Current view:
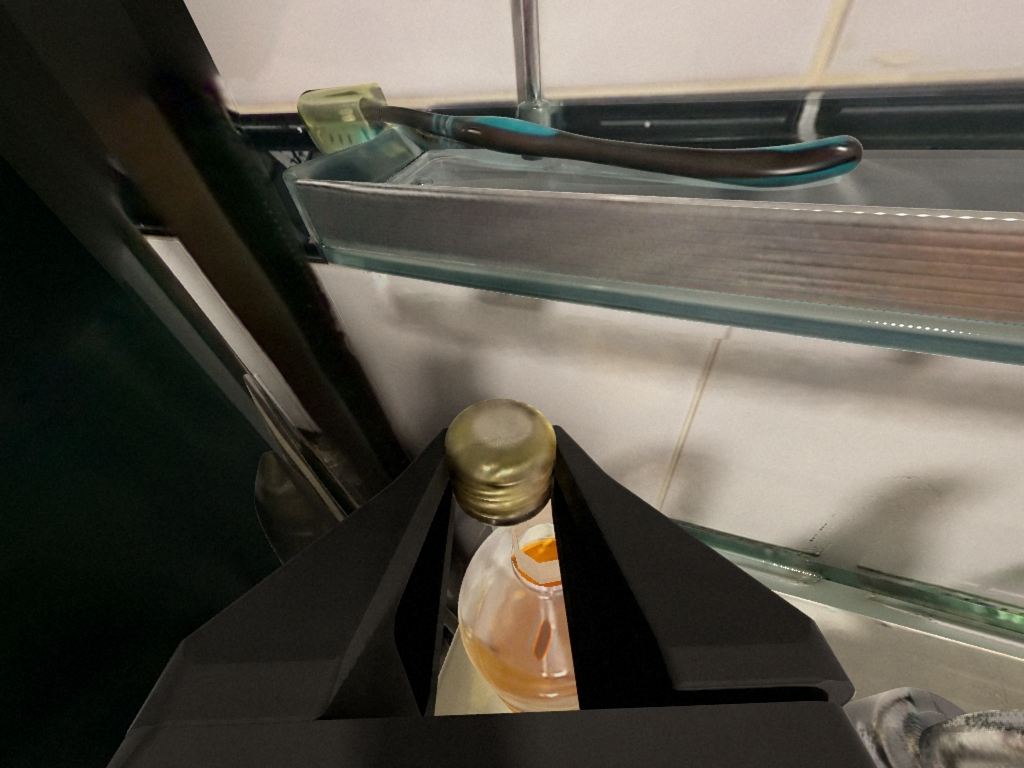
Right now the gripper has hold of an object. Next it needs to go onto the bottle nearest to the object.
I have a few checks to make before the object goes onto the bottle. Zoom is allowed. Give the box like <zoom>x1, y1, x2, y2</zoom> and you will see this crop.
<zoom>420, 400, 610, 590</zoom>
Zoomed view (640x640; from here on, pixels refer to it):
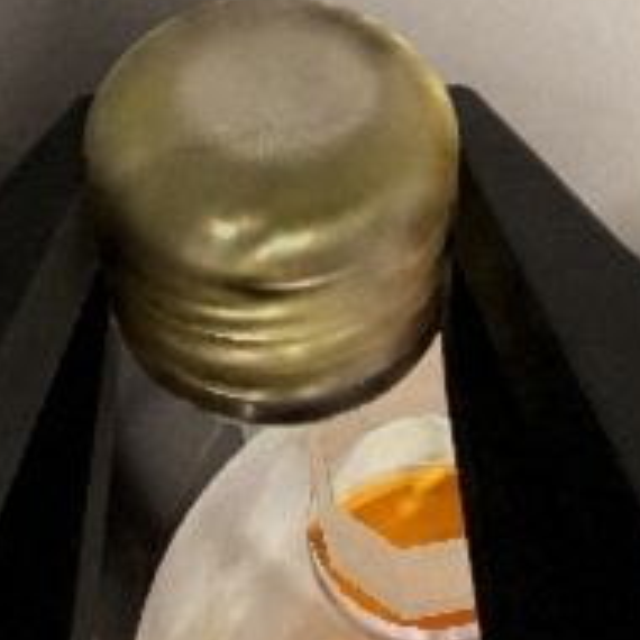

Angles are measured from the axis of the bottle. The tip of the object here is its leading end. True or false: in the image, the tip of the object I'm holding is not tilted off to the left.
False

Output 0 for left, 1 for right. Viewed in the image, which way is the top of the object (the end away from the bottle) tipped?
1

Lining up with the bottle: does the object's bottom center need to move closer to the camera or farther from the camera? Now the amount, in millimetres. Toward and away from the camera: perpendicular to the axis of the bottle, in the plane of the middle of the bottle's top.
closer, 4 mm

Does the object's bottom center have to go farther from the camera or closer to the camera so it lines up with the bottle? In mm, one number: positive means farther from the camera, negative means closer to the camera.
-4

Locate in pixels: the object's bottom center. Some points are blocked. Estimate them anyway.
x=279, y=260

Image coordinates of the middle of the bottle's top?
x=421, y=440

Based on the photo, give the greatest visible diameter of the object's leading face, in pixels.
346 px

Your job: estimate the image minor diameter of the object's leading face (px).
305 px

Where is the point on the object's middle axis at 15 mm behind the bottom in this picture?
x=277, y=156

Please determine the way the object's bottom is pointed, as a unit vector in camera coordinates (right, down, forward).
[-0.01, 0.69, 0.72]

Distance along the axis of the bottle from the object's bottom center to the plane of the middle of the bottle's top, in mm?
30 mm

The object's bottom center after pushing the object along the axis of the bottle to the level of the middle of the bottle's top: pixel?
x=314, y=421
